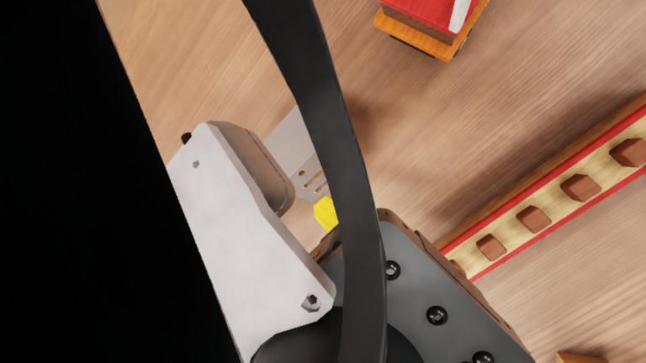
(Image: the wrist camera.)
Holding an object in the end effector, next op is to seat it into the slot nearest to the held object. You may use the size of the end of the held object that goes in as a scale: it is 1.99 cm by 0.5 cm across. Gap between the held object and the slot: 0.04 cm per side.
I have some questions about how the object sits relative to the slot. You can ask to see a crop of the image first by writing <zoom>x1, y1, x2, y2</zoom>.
<zoom>260, 150, 360, 250</zoom>
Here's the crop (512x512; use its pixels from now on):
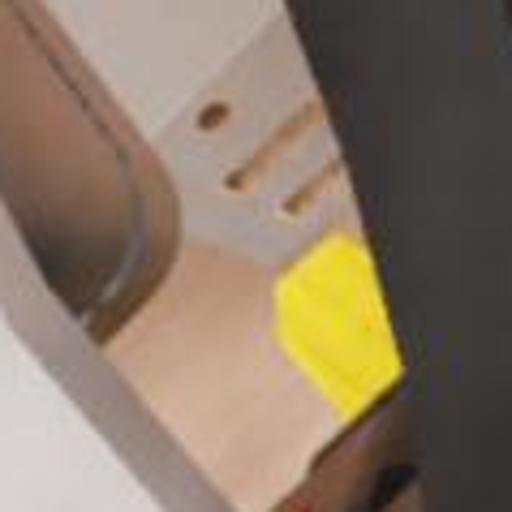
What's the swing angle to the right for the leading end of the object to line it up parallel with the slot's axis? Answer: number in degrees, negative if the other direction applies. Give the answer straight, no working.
5
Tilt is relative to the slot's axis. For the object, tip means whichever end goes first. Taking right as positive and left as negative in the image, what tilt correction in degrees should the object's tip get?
5°
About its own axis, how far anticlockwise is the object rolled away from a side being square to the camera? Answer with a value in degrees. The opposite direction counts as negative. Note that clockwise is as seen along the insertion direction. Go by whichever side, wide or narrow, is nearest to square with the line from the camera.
12
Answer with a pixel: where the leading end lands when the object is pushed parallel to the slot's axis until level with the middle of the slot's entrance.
[254, 158]
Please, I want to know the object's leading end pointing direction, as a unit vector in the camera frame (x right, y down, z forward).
[-0.48, -0.67, 0.57]
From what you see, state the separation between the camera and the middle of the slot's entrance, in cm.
22.2 cm
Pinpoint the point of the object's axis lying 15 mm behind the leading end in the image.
[359, 335]
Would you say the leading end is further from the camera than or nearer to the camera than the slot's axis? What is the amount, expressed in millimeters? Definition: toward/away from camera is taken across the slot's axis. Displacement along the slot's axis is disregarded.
Further, 0.1 mm
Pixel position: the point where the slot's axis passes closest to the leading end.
[331, 247]
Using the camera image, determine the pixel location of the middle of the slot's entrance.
[276, 146]
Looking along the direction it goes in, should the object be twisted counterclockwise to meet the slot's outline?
Yes.
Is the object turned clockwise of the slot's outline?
Yes.
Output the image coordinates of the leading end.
[309, 260]
